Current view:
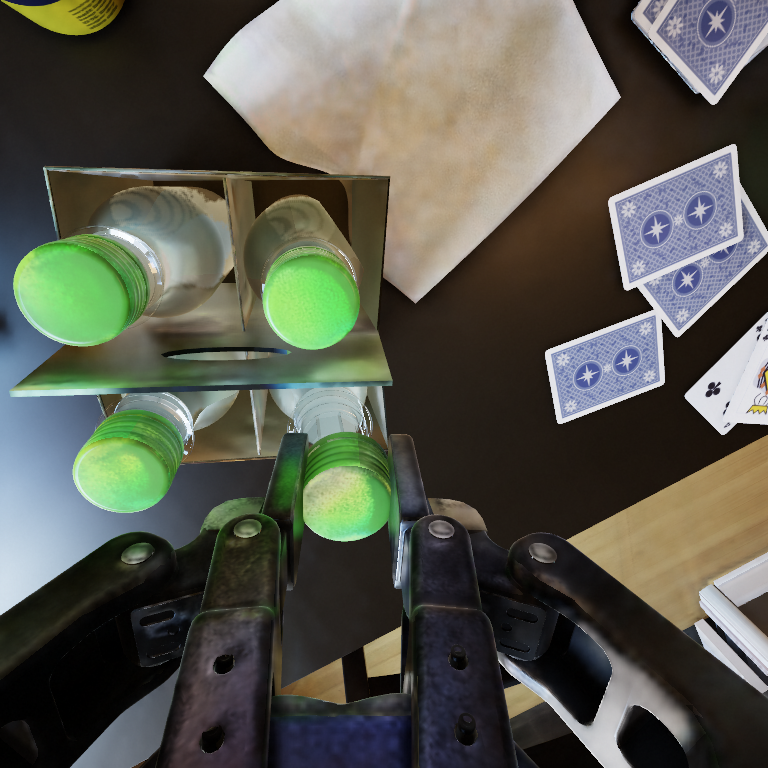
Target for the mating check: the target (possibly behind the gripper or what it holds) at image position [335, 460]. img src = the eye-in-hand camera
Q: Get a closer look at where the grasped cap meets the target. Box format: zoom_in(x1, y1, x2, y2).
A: zoom_in(270, 400, 400, 530)
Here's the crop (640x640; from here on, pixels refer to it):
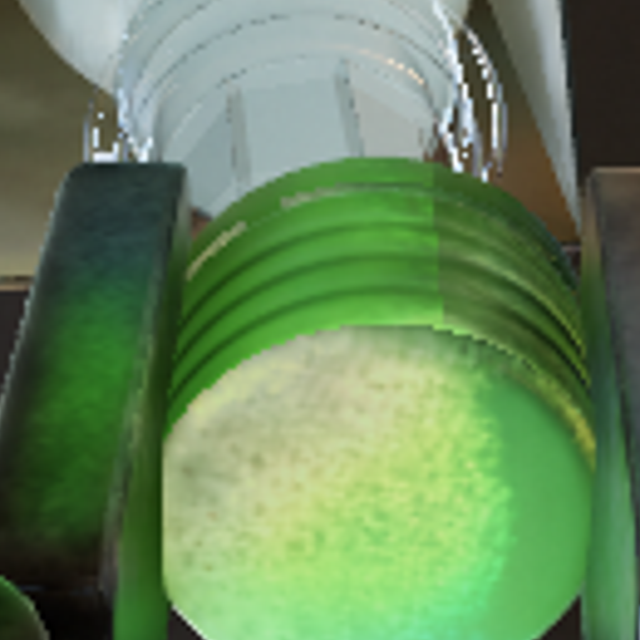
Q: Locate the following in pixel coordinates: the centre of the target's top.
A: x=322, y=300
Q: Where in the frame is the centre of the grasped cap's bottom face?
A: x=373, y=336
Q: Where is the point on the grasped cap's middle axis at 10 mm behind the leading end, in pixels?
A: x=376, y=438
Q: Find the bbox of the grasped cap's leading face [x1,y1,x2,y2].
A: [158, 151, 584, 508]
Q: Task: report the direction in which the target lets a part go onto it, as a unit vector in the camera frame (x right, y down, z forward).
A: [-0.18, -0.38, 0.91]
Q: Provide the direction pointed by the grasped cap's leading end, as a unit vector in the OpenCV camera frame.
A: [-0.09, -0.41, 0.91]
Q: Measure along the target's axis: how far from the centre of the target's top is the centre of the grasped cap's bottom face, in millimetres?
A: 4.9 mm
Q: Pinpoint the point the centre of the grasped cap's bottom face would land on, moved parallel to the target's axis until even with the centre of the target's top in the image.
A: x=365, y=294
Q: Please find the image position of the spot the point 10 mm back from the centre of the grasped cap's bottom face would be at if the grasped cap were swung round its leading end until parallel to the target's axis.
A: x=392, y=433
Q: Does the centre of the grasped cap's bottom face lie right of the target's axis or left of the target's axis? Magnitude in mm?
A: 2.7 mm right
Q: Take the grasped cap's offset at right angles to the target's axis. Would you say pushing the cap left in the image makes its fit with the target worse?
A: No
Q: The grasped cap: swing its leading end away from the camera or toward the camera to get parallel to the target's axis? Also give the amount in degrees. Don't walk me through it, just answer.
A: 1° away
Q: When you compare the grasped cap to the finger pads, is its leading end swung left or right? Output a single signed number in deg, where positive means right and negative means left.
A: -2
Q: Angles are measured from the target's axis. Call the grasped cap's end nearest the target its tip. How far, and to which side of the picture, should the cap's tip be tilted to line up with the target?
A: 5° to the left
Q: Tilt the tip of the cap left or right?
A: Left
